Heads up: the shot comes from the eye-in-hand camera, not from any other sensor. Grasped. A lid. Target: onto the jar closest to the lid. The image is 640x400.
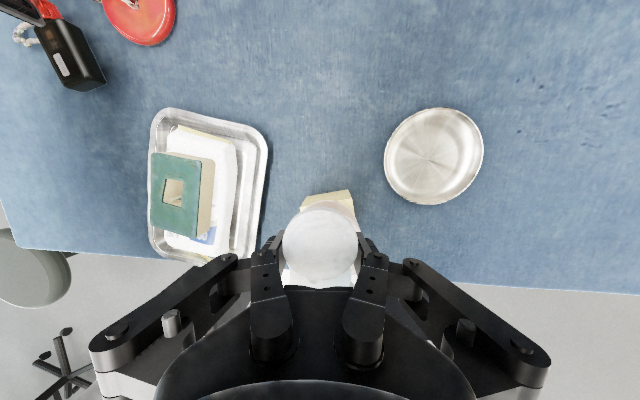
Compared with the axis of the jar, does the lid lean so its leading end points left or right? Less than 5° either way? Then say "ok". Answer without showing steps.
ok
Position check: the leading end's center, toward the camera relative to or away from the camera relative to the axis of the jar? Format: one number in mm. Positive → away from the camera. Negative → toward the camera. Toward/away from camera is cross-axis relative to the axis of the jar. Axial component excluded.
-29.9
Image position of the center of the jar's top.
[320, 275]
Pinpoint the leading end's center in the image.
[320, 240]
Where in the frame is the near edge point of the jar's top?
[323, 246]
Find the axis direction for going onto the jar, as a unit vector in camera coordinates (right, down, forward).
[0.07, -0.23, 0.97]
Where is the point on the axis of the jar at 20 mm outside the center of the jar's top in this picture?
[318, 293]
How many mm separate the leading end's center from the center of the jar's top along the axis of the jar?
2.3 mm
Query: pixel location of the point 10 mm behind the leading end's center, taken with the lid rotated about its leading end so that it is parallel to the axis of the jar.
[319, 247]
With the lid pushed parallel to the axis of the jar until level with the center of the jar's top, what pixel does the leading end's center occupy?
[320, 239]
